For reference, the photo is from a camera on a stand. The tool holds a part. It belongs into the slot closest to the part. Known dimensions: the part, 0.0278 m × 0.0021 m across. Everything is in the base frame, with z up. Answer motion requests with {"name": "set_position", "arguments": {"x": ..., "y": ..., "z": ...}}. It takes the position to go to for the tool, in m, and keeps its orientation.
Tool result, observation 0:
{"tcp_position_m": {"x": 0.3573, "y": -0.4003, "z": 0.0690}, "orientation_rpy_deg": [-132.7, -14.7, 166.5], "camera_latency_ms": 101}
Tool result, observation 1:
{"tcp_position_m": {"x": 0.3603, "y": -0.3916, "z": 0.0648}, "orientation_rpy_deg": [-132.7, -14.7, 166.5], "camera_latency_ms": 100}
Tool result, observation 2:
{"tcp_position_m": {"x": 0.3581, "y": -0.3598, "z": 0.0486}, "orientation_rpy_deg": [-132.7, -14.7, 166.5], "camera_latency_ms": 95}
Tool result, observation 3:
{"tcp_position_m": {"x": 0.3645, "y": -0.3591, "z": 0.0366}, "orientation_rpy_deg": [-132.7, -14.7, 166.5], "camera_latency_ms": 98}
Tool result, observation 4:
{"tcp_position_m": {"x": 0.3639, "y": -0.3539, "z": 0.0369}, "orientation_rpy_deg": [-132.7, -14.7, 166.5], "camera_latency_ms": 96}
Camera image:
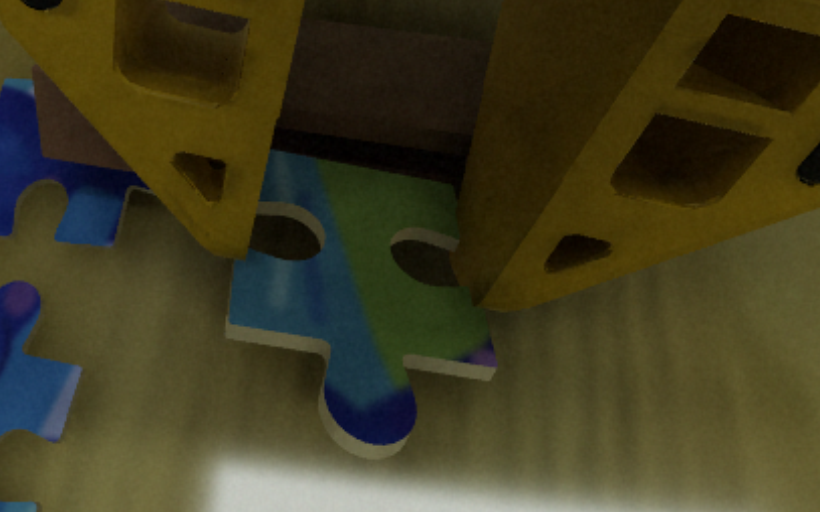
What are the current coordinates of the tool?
{"x": 0.3639, "y": -0.3539, "z": 0.0369}
